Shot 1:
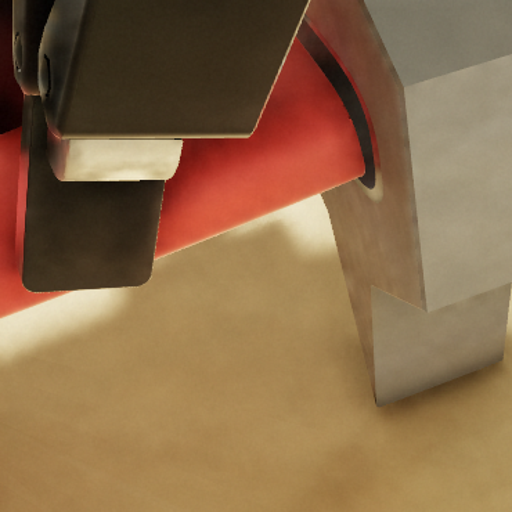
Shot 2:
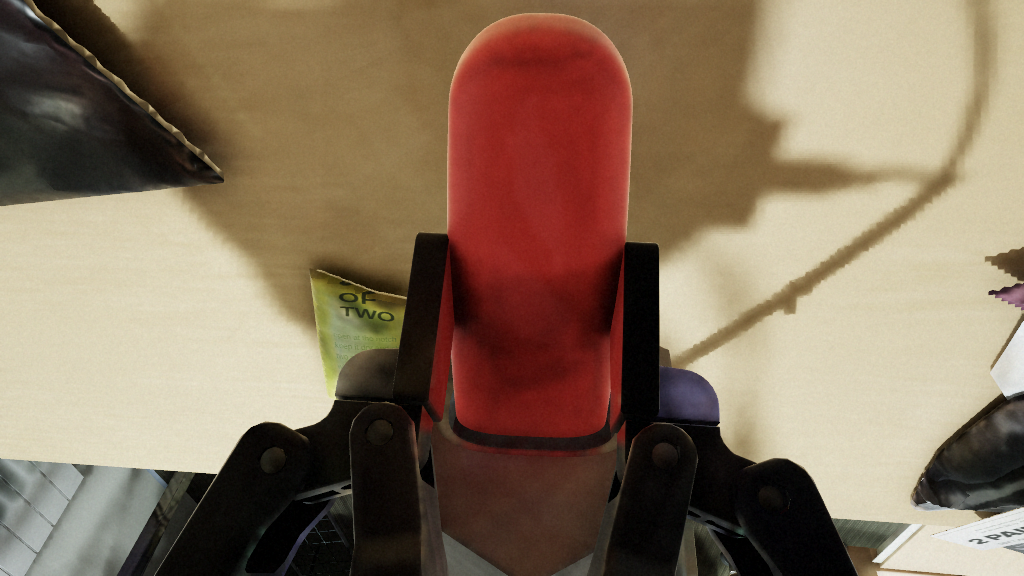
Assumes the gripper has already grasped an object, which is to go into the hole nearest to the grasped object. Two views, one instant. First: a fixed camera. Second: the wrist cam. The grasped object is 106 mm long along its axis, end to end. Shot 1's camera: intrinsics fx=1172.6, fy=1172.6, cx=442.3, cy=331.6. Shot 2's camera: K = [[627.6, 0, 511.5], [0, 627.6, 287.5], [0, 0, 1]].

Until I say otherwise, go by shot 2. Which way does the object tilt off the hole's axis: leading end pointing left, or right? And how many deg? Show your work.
Leading end at [531, 408]
50 mm back along its center line: [534, 271]
If it were straight, that would be at [536, 286]
The difference has a component of 2.8 px left
At about 4.4 px/mm, that's 2.8 / 4.4 = 0.6 mm
Its back end leans asin(0.6 / 50) = 1° that way, so its leading end points right
Final answer: 1° right
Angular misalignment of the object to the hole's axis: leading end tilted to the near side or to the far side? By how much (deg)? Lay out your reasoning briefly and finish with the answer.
If it were straight, the object would be seen about 33° from end-on
It's seen about 38° from end-on
Its back end leans 38 - 33 = 5° to the far side, so its leading end points to the near side
Final answer: 5° to the near side
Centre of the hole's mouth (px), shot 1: [327, 94]
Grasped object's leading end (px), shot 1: [322, 95]
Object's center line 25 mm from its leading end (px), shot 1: [201, 144]
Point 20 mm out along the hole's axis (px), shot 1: [228, 124]
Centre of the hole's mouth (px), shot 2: [532, 409]
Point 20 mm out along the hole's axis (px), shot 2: [534, 367]
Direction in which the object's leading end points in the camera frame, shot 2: [0.00, 0.76, 0.65]
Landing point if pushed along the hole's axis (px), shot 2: [530, 410]
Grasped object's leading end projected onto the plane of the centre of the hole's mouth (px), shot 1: [327, 94]
